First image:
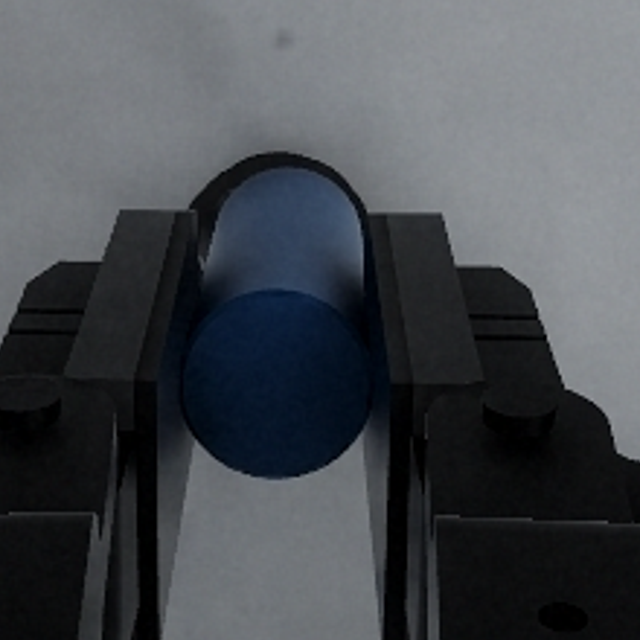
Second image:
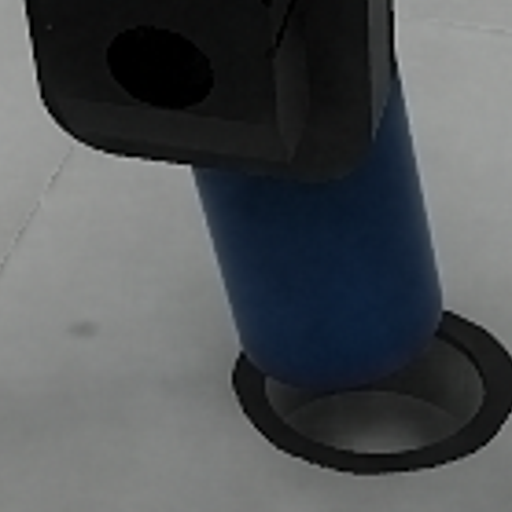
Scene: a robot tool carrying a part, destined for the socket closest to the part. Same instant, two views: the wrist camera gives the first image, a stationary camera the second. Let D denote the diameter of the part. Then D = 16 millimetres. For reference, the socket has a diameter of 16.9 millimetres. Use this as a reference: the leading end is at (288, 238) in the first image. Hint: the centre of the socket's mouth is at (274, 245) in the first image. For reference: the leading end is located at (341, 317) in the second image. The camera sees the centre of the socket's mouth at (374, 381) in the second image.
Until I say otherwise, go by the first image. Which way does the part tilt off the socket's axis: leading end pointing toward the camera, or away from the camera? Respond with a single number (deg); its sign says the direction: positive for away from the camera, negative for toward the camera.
+11
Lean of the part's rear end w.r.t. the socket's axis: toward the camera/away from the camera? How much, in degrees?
Toward, 11°
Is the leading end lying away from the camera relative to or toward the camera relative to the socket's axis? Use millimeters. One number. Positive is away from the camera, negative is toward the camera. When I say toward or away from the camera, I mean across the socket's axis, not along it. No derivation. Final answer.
-2.5
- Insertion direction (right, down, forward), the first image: [-0.18, -0.29, 0.94]
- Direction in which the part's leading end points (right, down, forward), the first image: [0.00, -0.15, 0.99]
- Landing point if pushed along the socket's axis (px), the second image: (339, 370)
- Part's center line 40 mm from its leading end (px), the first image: (278, 350)
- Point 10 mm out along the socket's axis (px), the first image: (288, 281)
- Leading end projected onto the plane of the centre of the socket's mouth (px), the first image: (281, 220)
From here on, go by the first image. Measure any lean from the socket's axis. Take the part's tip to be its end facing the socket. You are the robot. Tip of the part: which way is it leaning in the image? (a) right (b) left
a
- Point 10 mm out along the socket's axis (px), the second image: (378, 279)
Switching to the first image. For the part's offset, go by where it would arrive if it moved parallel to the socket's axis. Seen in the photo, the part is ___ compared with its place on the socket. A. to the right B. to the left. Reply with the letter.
A
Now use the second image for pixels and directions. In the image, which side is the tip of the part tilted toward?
Right
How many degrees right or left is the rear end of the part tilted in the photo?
10° left.
